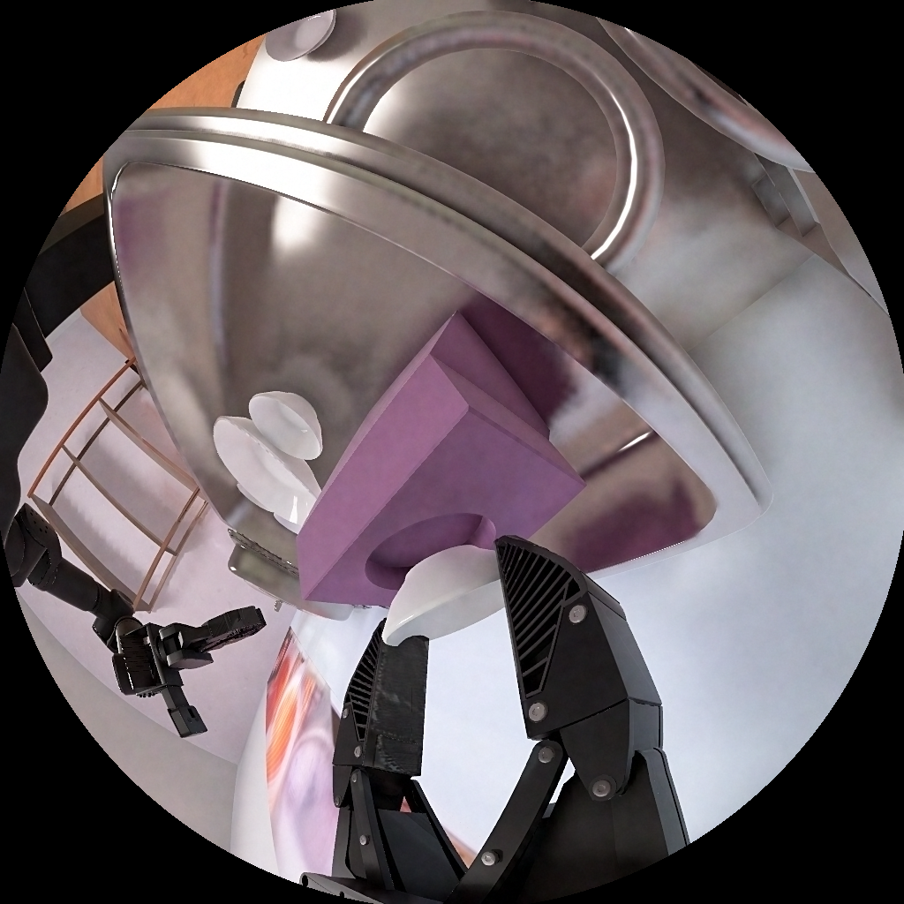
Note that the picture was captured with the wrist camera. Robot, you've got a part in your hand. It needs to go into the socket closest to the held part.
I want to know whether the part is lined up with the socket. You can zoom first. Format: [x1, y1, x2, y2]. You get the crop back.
[350, 450, 570, 670]
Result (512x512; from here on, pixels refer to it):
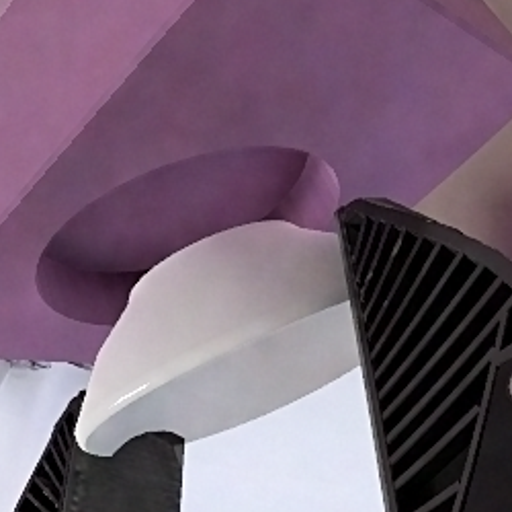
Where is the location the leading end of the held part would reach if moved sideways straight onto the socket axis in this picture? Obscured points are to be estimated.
(204, 278)
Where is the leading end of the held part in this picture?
(216, 272)
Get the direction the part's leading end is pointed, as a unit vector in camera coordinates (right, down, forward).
[-0.40, -0.68, 0.61]
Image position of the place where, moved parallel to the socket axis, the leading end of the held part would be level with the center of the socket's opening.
(205, 243)
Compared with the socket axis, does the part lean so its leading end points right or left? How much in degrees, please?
Left, 2.4 degrees
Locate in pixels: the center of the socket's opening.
(193, 249)
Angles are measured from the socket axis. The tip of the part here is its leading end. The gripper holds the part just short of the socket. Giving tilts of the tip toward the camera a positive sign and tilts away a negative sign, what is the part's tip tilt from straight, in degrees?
+4.8°
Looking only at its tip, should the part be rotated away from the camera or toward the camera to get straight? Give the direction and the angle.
Away from the camera, 4.8°
